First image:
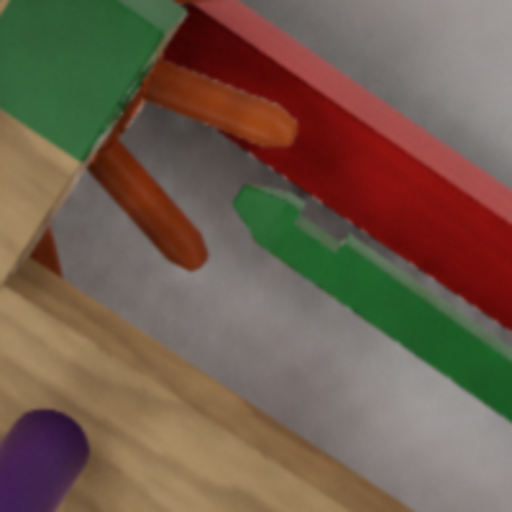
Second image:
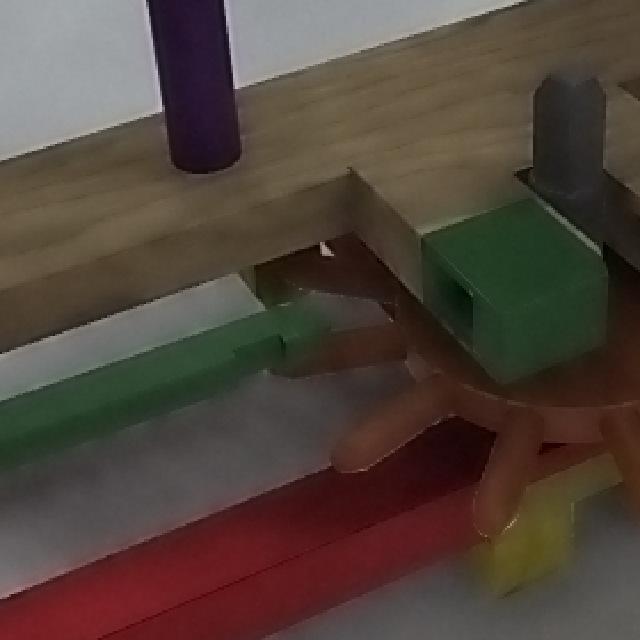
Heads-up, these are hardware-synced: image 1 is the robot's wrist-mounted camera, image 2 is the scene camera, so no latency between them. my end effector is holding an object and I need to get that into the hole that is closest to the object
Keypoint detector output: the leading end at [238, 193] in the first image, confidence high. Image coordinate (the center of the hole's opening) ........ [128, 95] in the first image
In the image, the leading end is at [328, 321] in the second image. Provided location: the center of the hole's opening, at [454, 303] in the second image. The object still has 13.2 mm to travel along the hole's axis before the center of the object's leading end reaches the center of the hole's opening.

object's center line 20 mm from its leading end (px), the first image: [415, 317]
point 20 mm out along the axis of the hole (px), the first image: [310, 216]
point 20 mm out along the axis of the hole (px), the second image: [271, 375]
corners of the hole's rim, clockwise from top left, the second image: [437, 266], [469, 299], [471, 341], [439, 307]
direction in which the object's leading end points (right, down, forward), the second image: [0.90, -0.30, 0.30]
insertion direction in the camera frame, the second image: [0.89, -0.32, 0.31]
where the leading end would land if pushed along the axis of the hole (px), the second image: [448, 275]
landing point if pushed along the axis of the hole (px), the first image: [116, 111]
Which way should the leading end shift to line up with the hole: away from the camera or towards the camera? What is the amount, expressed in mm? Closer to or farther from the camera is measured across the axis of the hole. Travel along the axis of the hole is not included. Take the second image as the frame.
1.4 mm away
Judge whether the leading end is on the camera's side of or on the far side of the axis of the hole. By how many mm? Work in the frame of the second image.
1.4 mm to the camera's side
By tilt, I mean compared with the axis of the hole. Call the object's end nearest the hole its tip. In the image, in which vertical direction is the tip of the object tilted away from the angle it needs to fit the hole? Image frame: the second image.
Down
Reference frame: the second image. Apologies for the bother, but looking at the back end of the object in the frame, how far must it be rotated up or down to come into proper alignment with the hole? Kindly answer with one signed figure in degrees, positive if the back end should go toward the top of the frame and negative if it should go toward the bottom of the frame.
-2°
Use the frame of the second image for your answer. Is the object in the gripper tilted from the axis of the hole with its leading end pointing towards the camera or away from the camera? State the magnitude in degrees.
0°
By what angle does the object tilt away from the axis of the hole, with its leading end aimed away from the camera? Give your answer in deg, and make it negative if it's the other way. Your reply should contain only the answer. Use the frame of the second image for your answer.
0
